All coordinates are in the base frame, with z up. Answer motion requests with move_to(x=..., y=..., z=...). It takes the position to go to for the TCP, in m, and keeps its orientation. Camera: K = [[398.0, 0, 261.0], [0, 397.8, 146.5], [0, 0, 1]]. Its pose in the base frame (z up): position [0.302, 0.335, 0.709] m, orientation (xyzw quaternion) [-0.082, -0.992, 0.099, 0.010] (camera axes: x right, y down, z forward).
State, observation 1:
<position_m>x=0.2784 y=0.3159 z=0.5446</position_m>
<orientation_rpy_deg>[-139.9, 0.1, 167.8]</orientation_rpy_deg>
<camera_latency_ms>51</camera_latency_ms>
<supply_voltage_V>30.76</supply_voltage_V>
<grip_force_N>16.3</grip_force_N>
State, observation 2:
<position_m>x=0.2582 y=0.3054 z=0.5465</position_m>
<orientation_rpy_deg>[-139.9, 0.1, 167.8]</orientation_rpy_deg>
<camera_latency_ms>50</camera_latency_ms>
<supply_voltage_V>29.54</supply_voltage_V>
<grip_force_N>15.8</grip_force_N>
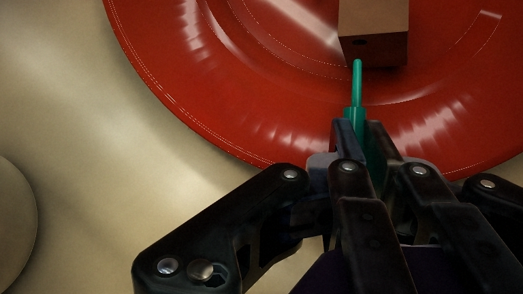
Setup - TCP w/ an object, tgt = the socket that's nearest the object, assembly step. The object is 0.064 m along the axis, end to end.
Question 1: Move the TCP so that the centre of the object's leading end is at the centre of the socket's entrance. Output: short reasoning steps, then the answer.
Now at x=0.2582 y=0.3054 z=0.5465
Move by x=-0.0033 y=-0.0086 z=-0.0021
x: 0.2582 - 0.0033 = 0.2549
y: 0.3054 - 0.0086 = 0.2968
z: 0.5465 - 0.0021 = 0.5444
=> move_to(x=0.2549, y=0.2968, z=0.5444)
